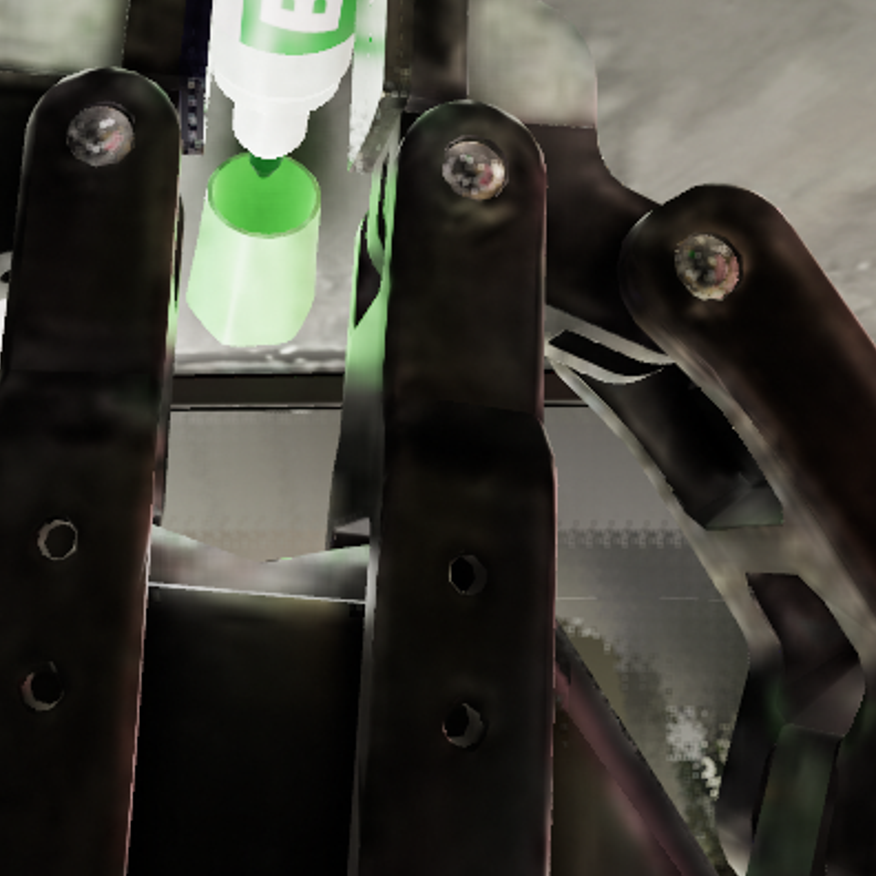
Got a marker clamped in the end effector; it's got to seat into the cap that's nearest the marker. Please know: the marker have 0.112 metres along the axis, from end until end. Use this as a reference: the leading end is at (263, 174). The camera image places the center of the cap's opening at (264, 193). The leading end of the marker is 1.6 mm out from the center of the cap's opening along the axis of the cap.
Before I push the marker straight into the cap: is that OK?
Yes. It's lined up and straight, so guide it straight in.
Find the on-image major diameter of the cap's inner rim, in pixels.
104 px
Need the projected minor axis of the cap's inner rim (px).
79 px
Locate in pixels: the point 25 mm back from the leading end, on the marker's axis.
(281, 34)
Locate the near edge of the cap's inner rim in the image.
(258, 234)
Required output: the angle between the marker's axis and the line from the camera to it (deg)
41 degrees
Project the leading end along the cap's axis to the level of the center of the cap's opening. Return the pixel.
(262, 182)
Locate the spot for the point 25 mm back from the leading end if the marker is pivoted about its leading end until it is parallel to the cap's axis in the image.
(281, 33)
